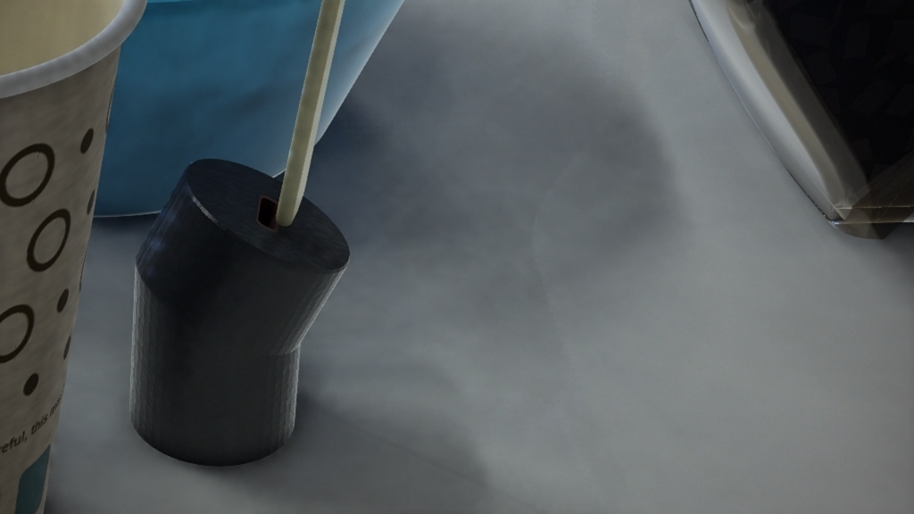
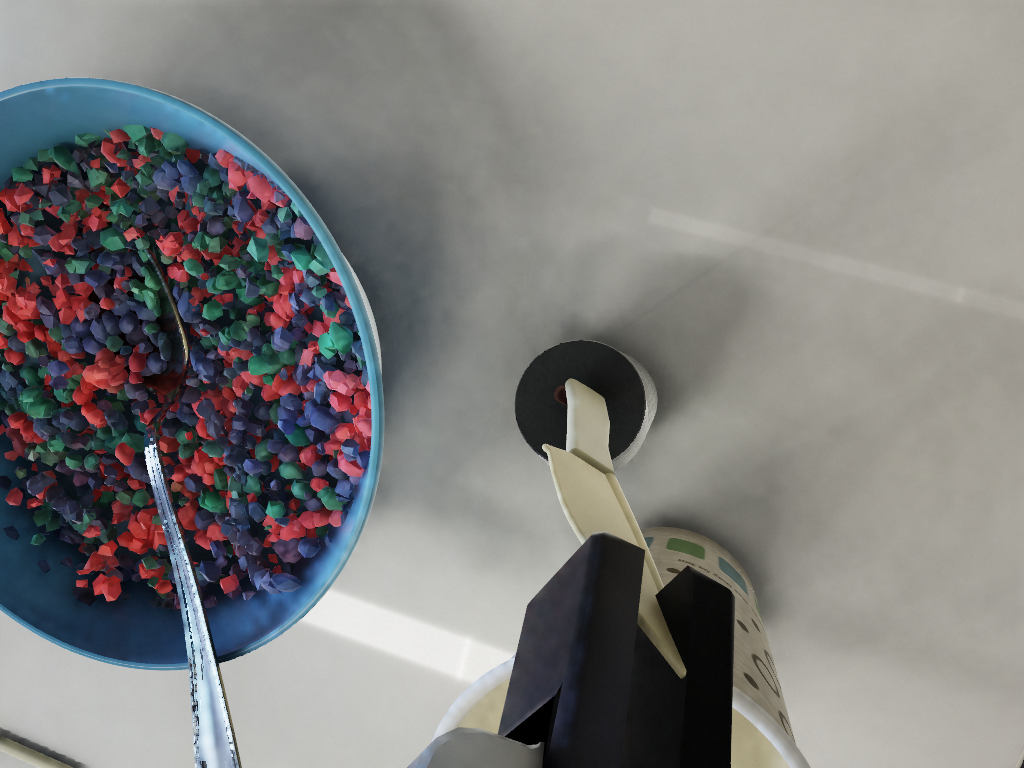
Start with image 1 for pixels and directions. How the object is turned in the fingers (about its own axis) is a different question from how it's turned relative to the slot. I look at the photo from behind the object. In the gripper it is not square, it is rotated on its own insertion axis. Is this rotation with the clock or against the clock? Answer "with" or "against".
with
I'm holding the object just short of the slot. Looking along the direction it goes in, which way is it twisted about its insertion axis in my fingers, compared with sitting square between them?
Clockwise
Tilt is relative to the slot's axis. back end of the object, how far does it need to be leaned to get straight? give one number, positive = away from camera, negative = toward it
+22°
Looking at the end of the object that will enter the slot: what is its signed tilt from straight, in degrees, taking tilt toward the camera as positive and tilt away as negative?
-22°
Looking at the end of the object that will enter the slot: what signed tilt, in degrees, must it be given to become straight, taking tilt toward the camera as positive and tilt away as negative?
22°
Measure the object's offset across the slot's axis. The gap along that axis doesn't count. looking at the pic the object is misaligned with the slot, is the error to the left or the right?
to the right
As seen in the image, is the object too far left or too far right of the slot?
Too far right
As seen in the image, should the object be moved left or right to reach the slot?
Left
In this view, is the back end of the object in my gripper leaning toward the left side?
Yes
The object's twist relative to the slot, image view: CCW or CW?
CW
